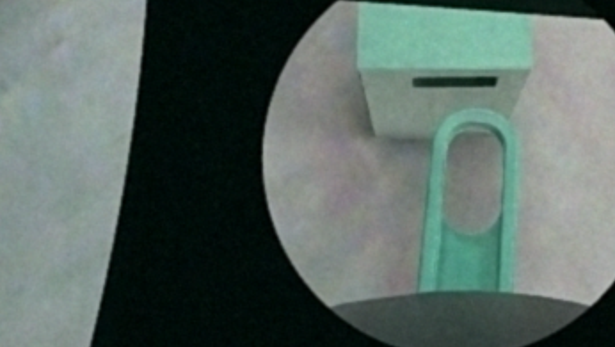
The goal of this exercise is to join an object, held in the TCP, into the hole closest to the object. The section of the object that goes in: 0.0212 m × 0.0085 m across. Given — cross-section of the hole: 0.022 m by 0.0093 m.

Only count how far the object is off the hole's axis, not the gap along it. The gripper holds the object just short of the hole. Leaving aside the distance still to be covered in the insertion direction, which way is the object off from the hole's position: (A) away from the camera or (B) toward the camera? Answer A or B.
B

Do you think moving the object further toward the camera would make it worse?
Yes

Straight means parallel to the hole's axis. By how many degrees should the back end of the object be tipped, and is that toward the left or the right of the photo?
6°, toward the right.

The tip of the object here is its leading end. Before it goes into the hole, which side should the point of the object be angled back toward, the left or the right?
It should be angled back toward the left.

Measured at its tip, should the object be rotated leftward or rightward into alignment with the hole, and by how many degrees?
Leftward, 6°

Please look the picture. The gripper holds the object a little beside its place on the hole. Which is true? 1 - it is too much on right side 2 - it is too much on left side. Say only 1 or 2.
1

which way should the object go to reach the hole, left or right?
left

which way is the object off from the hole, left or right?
right
